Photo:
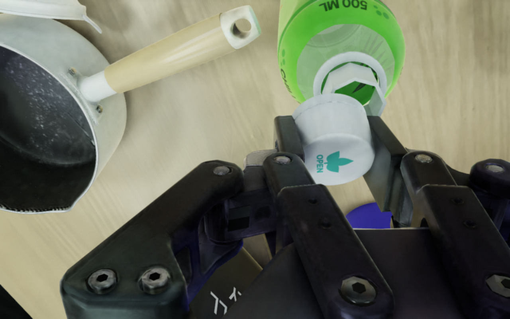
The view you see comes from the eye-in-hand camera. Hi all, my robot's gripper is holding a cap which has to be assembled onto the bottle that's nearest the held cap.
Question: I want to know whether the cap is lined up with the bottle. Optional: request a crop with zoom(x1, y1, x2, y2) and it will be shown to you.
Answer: zoom(240, 40, 420, 220)
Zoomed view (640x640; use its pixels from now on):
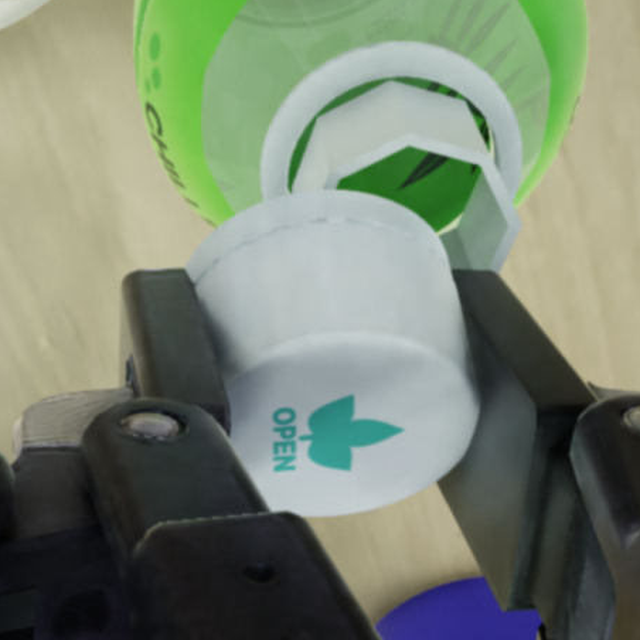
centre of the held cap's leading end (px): (311, 289)
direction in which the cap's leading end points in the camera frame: [0.00, -0.78, 0.63]
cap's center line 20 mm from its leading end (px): (334, 430)
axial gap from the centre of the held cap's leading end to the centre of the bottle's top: 9.2 mm
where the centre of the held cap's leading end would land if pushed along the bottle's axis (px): (306, 253)

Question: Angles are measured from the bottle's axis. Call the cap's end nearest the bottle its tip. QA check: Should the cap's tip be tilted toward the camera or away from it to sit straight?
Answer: The tip should be tilted 19° away from the camera.

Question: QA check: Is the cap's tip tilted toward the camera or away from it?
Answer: The tip is tilted 19° toward the camera.
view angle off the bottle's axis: 27°
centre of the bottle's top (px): (409, 235)
